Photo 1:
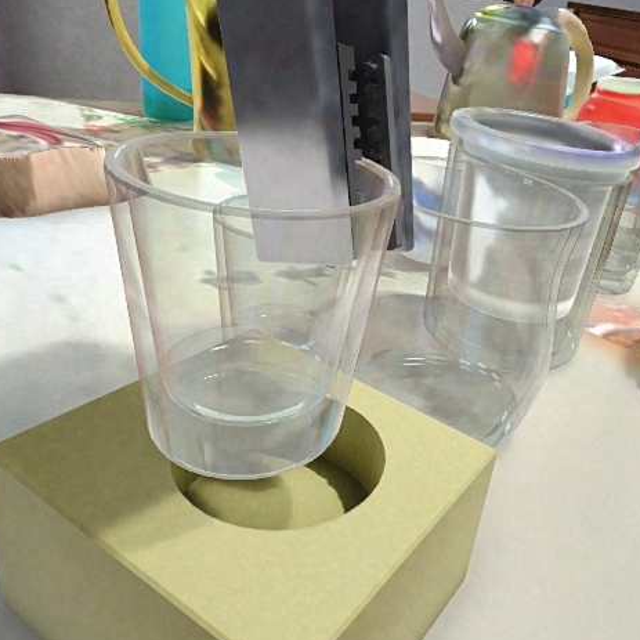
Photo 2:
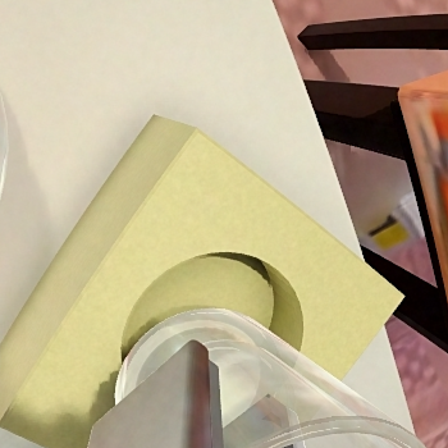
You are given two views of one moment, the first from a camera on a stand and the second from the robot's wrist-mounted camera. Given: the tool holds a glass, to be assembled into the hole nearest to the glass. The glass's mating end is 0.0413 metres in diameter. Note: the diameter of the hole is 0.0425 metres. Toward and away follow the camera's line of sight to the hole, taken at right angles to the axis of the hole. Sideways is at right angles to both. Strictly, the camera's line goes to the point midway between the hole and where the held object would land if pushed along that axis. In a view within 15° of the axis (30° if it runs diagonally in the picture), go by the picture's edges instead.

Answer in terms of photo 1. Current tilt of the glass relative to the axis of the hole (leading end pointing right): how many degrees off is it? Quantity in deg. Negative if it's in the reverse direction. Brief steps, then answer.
Leading end at x=248, y=419
50 mm back along its center line: x=261, y=189
If it were straight, that would be at x=262, y=189
The difference has a component of 0.8 px left
At about 5.92 px/mm, that's 0.8 / 5.92 = 0.1 mm
Its rear end leans asin(0.1 / 50) = 0° that way
So: 0
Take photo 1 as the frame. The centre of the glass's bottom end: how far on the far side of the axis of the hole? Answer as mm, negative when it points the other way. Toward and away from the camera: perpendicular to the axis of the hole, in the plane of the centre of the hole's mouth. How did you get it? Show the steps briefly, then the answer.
Photo 1: leading end at x=248, y=419, hole at x=282, y=450
Photo 2: leading end at x=199, y=385, hole at x=216, y=344
Let g be the gap along the axis, d the offset away from photo 1's camera, and s the offset to the right in photo 1
s ≈ -7.2 mm
In photo 1 it looks 6.1 mm out along the axis: 0.77 g + 0.64 d + 0.02 s = 6.1
In photo 2 it looks -8.3 mm across the axis (right is positive): -0.88 d + 0.47 s = -8.3
Solving: g = 3.5 mm, d = 5.6 mm
So: 5.6
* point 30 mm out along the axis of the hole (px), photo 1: x=293, y=322
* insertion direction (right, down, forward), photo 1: [-0.17, 0.90, 0.40]
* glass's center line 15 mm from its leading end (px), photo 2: x=220, y=421
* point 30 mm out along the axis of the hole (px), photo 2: x=267, y=414
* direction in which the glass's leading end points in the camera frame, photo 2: [-0.35, -0.39, 0.85]
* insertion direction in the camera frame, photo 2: [-0.35, -0.39, 0.85]
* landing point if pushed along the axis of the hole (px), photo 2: x=195, y=378
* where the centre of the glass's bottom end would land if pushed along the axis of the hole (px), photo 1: x=247, y=432
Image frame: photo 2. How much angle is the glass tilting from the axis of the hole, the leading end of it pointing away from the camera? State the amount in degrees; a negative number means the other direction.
0
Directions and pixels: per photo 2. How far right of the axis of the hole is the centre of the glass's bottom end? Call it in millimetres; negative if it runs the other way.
-8.0
